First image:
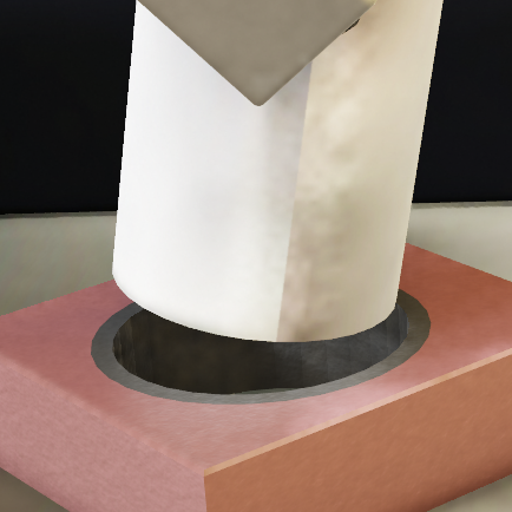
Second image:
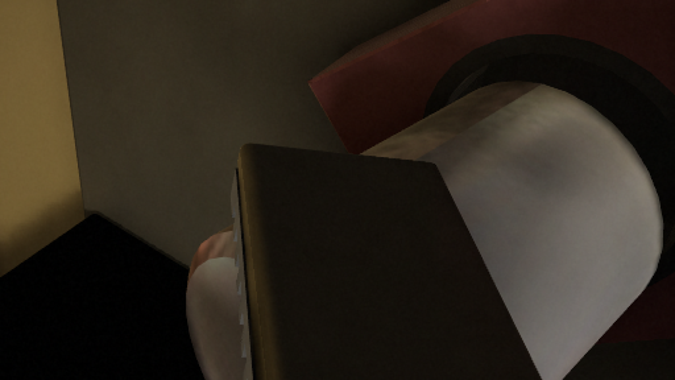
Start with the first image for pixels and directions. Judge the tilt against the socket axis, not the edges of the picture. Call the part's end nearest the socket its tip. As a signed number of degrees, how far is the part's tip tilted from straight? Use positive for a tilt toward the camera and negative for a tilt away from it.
-2°
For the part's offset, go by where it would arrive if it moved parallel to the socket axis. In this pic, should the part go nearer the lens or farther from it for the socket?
Nearer
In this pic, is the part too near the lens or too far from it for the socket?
Too far
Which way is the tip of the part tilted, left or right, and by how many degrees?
Left, 11 degrees
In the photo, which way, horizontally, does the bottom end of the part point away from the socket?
Left
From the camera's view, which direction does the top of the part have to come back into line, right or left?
Left
